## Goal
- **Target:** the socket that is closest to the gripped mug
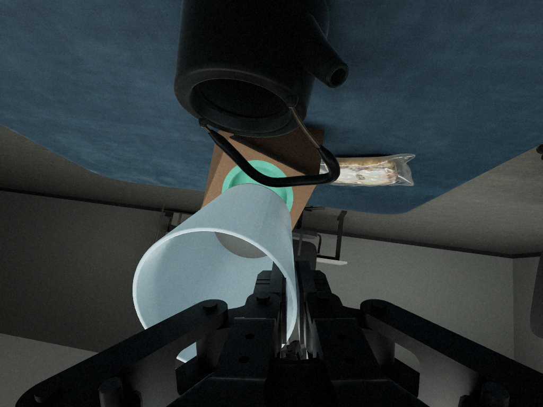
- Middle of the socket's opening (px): (256, 196)
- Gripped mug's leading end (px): (250, 222)
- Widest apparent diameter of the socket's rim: 60 px
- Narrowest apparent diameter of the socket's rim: 56 px
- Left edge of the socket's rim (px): (227, 195)
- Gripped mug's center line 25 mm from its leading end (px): (244, 235)
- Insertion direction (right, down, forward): [0.16, -0.29, 0.94]
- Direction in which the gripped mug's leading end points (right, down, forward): [0.10, -0.30, 0.95]
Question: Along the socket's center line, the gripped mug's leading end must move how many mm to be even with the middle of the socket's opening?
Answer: Unclear from this far: about 81 to 115 mm. A closer look would settle it.
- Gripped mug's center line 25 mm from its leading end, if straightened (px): (242, 234)
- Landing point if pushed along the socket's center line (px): (270, 191)
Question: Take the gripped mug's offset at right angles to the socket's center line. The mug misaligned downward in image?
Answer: No
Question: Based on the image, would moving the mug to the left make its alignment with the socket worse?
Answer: No
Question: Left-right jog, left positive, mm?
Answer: 14.6 mm
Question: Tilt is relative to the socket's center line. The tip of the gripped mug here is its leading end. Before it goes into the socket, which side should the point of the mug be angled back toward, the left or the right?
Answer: It should be angled back toward the right.
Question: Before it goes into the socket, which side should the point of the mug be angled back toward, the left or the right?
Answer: It should be angled back toward the right.
